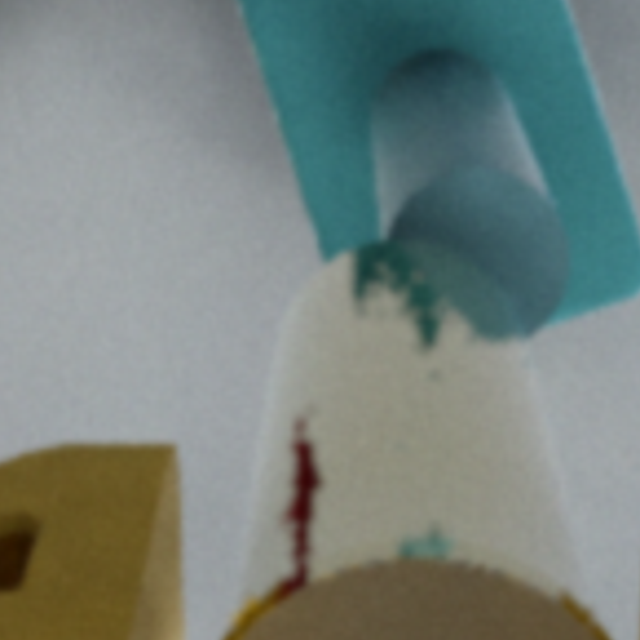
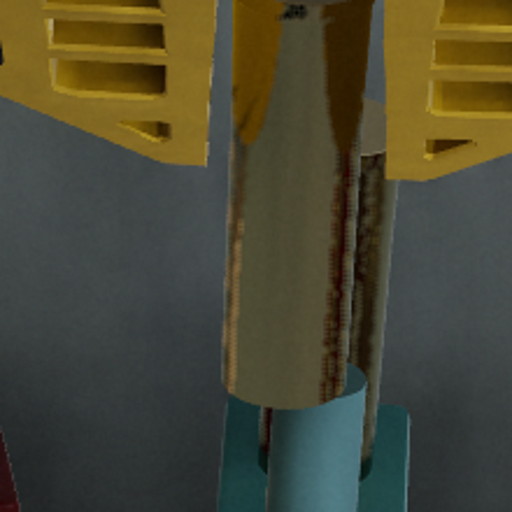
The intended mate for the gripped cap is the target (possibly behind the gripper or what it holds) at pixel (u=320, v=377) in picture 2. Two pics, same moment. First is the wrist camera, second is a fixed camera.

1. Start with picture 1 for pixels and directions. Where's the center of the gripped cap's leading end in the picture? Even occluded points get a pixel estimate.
(401, 365)
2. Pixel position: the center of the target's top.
(477, 261)
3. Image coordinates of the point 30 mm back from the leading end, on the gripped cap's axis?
(411, 606)
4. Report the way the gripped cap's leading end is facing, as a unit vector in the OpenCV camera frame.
[0.01, -0.04, 1.00]
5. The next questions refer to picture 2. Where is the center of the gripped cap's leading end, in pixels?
(283, 380)
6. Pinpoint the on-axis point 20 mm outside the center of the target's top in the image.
(334, 199)
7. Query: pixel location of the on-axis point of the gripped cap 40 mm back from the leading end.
(302, 16)
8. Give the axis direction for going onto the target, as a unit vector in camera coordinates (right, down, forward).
[-0.09, 0.89, 0.45]
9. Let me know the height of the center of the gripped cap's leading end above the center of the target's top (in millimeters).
1.8 mm
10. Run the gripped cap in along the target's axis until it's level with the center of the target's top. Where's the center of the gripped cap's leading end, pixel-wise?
(282, 396)
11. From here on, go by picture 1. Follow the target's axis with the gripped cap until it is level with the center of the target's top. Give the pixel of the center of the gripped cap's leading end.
(400, 355)
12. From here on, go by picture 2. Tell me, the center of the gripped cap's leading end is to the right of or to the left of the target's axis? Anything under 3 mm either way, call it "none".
left
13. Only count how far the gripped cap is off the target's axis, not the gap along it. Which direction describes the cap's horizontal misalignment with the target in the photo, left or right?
Left
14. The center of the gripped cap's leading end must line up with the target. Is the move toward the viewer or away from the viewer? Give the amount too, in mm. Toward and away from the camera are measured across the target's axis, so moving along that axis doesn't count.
away, 4.8 mm
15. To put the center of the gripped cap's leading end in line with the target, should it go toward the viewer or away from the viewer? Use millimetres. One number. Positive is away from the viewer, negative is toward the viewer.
4.8
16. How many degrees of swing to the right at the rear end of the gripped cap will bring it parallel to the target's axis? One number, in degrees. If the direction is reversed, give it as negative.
1
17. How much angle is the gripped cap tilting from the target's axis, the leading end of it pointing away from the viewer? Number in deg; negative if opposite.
0
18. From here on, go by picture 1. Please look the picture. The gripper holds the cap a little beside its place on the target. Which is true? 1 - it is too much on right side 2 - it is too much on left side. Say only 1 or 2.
2
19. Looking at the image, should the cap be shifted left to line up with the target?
No
